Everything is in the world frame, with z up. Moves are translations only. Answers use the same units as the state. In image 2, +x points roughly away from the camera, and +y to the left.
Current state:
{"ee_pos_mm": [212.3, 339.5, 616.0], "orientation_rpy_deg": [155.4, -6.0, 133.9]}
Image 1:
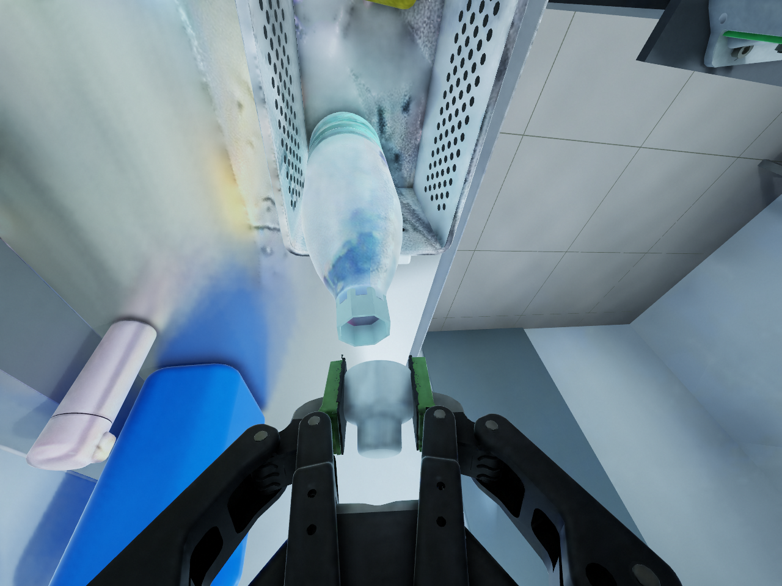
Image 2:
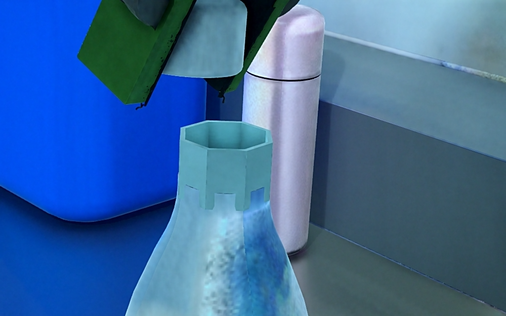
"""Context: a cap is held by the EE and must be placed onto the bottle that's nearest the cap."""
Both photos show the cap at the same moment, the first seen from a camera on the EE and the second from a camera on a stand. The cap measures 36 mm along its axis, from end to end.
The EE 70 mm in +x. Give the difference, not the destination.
[70.0, 0.0, 0.0]
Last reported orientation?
[155.4, -6.0, 133.9]
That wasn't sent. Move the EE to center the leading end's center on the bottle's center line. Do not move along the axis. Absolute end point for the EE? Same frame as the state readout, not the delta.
[206.0, 326.5, 616.0]
